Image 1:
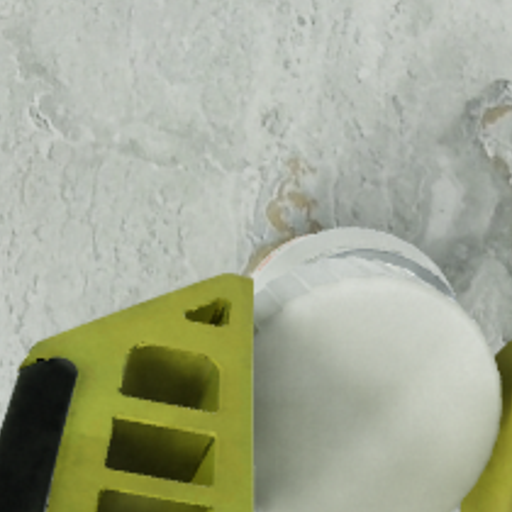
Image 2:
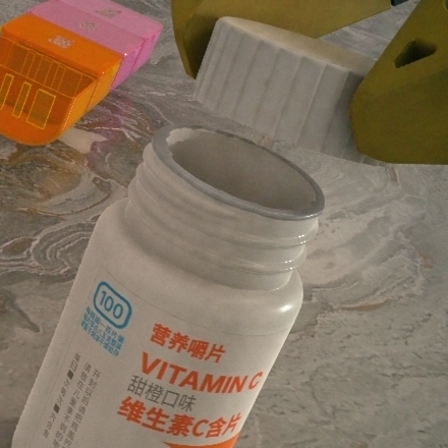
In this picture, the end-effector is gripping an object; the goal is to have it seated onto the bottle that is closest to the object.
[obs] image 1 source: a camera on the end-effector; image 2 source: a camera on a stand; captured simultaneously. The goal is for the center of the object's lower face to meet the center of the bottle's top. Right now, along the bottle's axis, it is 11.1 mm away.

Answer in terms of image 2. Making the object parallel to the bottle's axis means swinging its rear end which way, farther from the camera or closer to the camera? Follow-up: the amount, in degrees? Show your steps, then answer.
If it were straight, the object would be seen about 73° from end-on
It's seen about 82° from end-on
Its rear end leans 82 - 73 = 9° farther from the camera, so its leading end points closer to the camera
Answer: closer, 9 degrees
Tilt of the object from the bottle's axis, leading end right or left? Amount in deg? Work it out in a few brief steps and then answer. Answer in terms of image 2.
Leading end at (295, 127)
10 mm back along its center line: (314, 77)
If it were straight, that would be at (317, 80)
The difference has a component of 3.9 px left
At about 5.42 px/mm, that's 3.9 / 5.42 = 0.7 mm
Its rear end leans asin(0.7 / 10) = 4° that way, so its leading end points right
Answer: right, 4 degrees
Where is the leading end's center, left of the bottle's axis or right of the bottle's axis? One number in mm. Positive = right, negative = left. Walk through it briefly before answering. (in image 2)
Leading end at (295, 127), bottle at (240, 167)
Gap along the axis ≈ 11.1 mm
Pushed straight on, it lands at (273, 178)
Its miss has a component of 34.3 px right
Scale that way ≈ 5.26 px/mm
Offset = 34.3 / 5.26 = 6.5 mm
Answer: 6.5
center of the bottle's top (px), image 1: (368, 355)
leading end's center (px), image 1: (342, 390)
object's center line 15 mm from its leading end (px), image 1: (368, 420)
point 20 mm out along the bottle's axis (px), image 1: (387, 372)
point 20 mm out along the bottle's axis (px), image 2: (281, 73)
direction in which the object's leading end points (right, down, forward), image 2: [-0.30, 0.92, 0.27]
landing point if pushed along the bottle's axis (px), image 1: (335, 379)
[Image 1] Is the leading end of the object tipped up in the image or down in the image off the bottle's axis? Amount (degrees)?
up, 7 degrees
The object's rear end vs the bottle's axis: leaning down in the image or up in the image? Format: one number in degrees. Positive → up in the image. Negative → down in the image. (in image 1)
-7
